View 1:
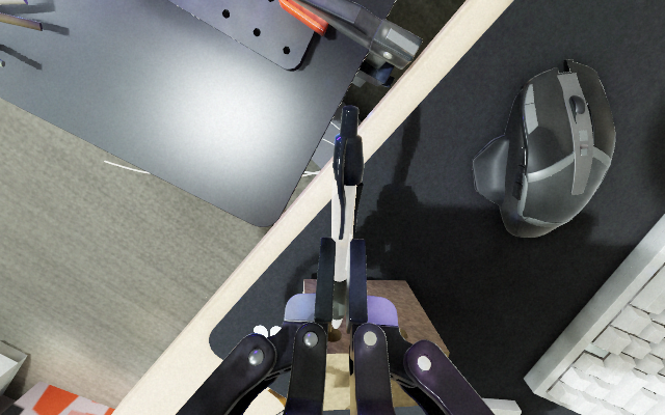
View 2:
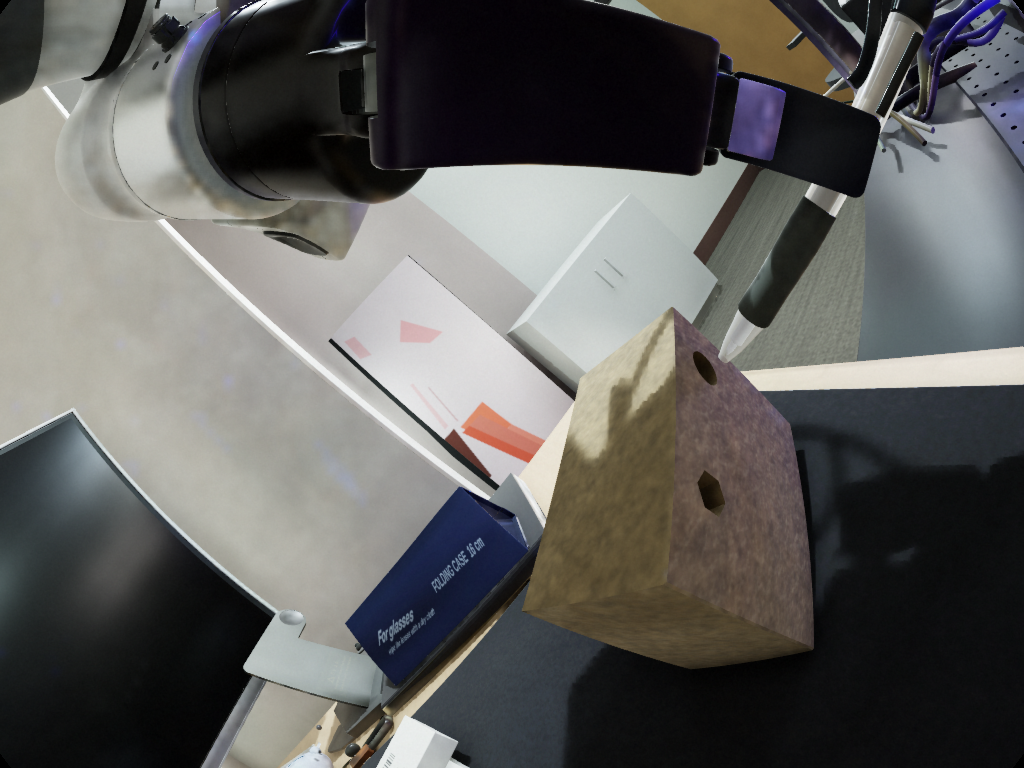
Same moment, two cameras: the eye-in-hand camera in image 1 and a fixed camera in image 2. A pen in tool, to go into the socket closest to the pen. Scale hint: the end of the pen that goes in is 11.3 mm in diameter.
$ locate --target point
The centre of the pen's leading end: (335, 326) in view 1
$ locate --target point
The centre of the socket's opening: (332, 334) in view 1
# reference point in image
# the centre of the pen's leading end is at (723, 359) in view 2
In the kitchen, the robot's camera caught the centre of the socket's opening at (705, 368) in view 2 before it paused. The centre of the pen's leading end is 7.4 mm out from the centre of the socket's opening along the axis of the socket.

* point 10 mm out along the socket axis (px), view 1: (333, 322)
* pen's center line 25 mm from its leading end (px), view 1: (337, 305)
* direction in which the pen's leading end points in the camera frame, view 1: [-0.03, 0.78, 0.62]
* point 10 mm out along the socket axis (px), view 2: (729, 352)
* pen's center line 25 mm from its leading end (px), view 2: (766, 295)
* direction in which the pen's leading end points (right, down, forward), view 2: [-0.27, 0.69, 0.67]
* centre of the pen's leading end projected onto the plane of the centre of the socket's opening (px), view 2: (705, 371)
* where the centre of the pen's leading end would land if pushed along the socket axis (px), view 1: (334, 334)

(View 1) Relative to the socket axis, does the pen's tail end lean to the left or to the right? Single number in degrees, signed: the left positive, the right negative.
1

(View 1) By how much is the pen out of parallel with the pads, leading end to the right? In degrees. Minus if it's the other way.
0

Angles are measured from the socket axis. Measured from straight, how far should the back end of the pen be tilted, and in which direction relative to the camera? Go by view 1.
20°, away from the camera

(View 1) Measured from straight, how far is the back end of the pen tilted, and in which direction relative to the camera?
20°, toward the camera
